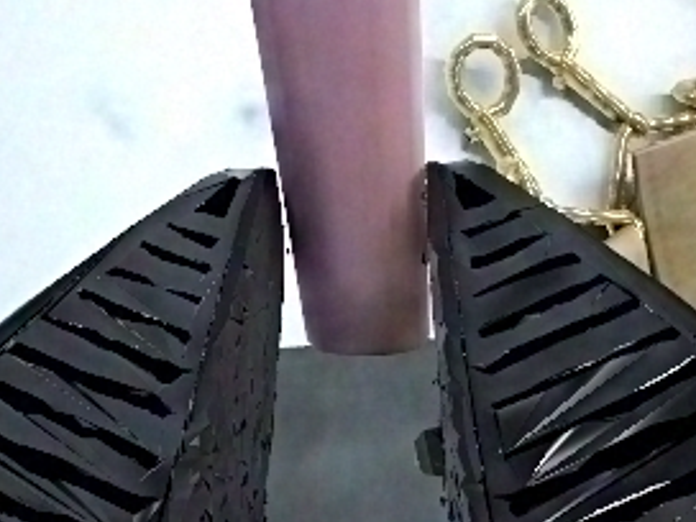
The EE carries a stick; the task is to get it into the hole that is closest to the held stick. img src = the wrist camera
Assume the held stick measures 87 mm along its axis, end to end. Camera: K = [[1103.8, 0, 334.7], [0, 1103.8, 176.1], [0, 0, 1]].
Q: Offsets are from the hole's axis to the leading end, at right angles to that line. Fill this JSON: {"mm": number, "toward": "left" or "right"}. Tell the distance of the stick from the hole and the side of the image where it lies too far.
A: {"mm": 7.9, "toward": "left"}

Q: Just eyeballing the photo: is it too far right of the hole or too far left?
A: It's too far left.

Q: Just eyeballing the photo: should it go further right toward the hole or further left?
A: It should go further right.

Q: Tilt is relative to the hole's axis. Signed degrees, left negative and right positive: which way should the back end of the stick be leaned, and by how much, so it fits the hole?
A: -5°

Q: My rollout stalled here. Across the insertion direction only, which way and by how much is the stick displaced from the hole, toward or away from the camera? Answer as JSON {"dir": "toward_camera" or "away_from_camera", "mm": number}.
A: {"dir": "away_from_camera", "mm": 2.3}

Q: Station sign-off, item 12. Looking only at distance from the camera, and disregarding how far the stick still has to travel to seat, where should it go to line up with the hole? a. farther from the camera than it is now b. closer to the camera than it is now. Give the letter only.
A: b
